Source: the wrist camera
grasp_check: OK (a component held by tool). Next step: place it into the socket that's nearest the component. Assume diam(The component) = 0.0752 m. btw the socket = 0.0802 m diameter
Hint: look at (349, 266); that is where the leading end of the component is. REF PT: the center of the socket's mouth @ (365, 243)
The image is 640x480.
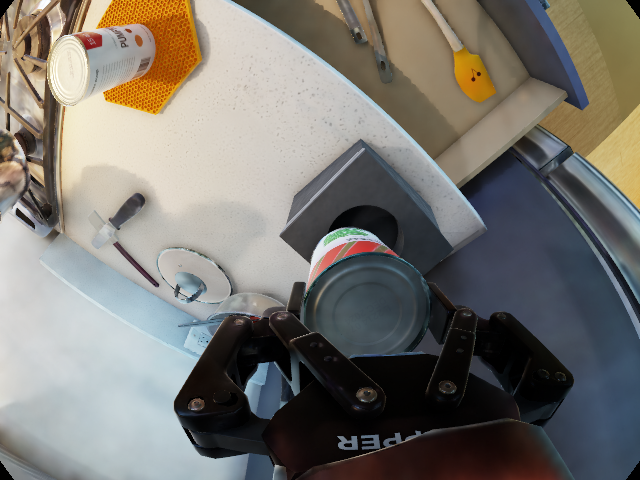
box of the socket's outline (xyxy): [326, 205, 403, 277]
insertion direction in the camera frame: [0.08, -0.36, 0.93]
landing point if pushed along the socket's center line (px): (349, 254)
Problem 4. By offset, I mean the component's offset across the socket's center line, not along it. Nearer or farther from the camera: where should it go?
nearer
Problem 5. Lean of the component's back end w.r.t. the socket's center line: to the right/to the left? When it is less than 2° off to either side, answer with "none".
right
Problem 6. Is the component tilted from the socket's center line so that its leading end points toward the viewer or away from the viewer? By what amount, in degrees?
away, 10°
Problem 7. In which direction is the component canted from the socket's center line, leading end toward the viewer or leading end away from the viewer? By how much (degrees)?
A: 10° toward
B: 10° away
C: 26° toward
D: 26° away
B
